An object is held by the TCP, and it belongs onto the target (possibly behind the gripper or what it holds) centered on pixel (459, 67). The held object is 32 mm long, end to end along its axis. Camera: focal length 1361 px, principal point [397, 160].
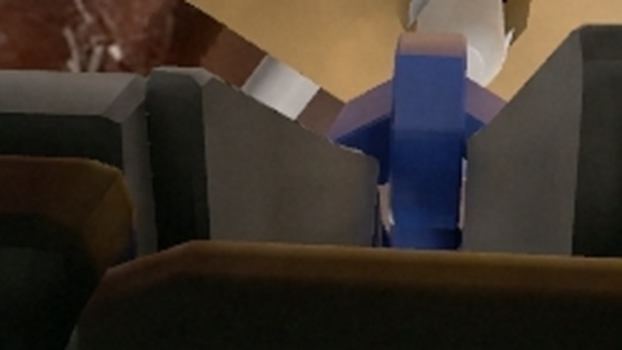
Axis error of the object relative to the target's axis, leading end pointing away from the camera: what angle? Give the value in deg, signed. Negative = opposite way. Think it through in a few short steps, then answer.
If it were straight, the object would be seen about 32° from end-on
It's seen about 19° from end-on
Its back end leans 32 - 19 = 13° nearer to the camera, so its leading end points further from the camera
Final answer: 13
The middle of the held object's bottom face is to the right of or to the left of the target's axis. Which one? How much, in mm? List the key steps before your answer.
Leading end at [429, 183], target at [459, 67]
Gap along the axis ≈ 15.4 mm
Pushed straight on, it lands at [433, 102]
Its miss has a component of 25.4 px to the left
Scale that way ≈ 9.9 px/mm
Offset = 25.4 / 9.9 = 2.6 mm
Final answer: Left, 2.6 mm
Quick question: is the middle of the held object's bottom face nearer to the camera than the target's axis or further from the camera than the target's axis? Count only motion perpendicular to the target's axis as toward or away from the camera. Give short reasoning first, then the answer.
Leading end at [429, 183], target at [459, 67]
Gap along the axis ≈ 15.4 mm
Pushed straight on, it lands at [433, 102]
Its miss has a component of 35.1 px further from the camera
Scale that way ≈ 8.72 px/mm
Offset = 35.1 / 8.72 = 4.0 mm
Final answer: Further
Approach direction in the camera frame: [0.04, -0.52, 0.85]
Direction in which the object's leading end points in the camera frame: [0.05, -0.31, 0.95]
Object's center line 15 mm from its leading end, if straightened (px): [425, 280]
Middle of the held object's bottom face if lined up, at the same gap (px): [458, 146]
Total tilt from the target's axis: 13°
